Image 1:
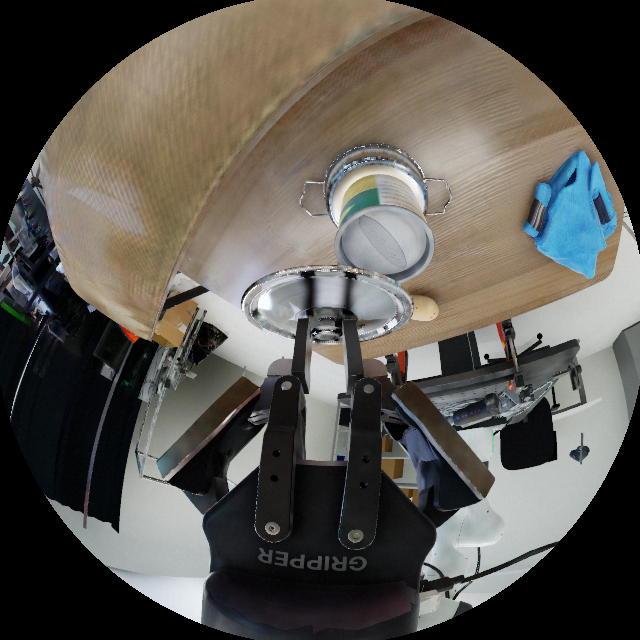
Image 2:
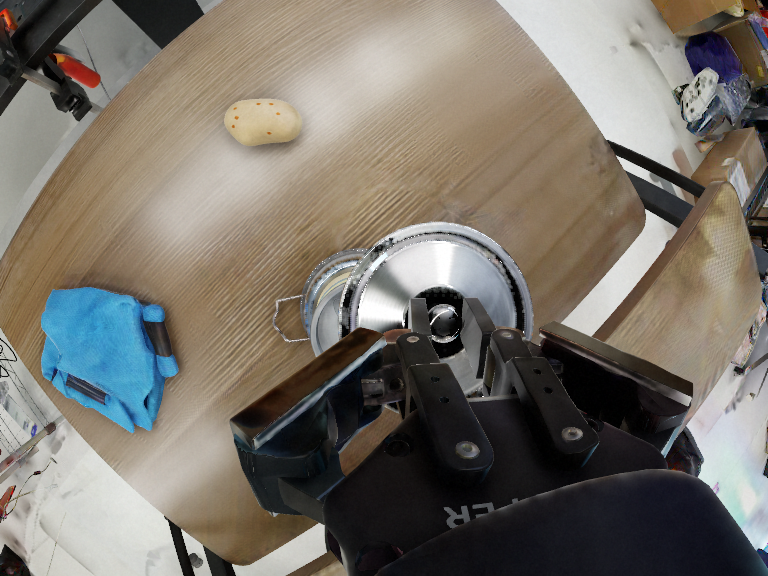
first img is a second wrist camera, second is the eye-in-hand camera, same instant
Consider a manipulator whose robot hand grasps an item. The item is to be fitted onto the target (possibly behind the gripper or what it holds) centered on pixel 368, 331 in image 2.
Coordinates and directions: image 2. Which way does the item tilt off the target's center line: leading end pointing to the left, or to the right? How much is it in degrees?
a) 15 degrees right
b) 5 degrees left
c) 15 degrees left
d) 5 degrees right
d

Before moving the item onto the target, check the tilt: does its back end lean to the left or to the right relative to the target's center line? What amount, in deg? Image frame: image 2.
5 degrees left

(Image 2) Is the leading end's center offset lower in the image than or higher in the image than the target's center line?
higher

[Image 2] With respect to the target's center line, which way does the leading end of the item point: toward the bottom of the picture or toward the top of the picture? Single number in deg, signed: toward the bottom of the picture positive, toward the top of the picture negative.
10

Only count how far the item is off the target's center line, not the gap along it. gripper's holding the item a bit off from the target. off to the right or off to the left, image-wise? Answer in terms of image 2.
to the right

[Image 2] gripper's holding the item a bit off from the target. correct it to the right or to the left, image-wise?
to the left

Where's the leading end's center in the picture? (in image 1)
x=327, y=313

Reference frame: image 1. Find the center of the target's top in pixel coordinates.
x=382, y=253

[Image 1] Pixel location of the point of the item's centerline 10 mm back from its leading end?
x=327, y=329

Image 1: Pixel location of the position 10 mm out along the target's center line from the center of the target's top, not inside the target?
x=383, y=263

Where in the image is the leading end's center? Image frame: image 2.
x=438, y=321

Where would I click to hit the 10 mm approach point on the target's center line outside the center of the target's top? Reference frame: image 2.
x=369, y=335

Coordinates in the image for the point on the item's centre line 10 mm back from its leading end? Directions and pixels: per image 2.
x=442, y=323

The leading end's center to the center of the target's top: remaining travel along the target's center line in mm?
40.9 mm

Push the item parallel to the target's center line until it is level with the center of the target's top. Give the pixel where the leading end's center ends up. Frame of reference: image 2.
x=420, y=306

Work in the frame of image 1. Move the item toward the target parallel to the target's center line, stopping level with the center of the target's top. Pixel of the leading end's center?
x=334, y=265
